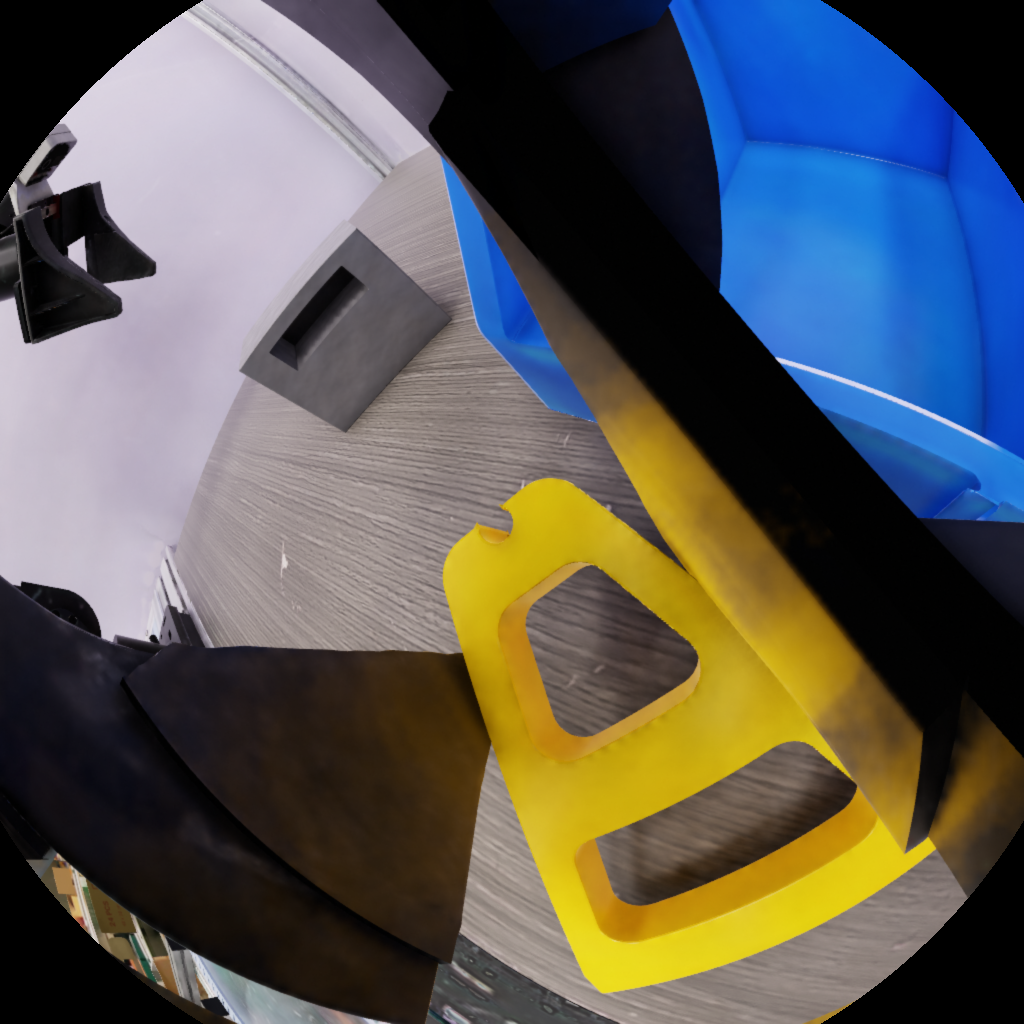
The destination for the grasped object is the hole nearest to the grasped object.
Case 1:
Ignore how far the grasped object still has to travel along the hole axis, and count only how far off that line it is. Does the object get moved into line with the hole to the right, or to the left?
left
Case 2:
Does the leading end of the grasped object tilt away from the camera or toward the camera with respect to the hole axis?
Toward
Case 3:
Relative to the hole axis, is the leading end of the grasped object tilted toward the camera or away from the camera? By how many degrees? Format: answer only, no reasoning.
Toward, 13 degrees
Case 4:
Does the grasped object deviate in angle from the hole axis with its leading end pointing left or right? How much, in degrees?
Left, 2 degrees
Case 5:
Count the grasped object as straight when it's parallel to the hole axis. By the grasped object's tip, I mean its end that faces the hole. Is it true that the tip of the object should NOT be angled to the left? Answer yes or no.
yes
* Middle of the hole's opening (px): (317, 319)
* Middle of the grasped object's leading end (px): (503, 518)
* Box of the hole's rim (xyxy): [268, 265, 369, 371]
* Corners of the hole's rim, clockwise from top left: (341, 265), (369, 288), (298, 371), (268, 352)
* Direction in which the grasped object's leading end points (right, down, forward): [-0.51, -0.78, 0.37]
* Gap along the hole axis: 156 mm
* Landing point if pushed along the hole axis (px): (363, 303)
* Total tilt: 13 degrees
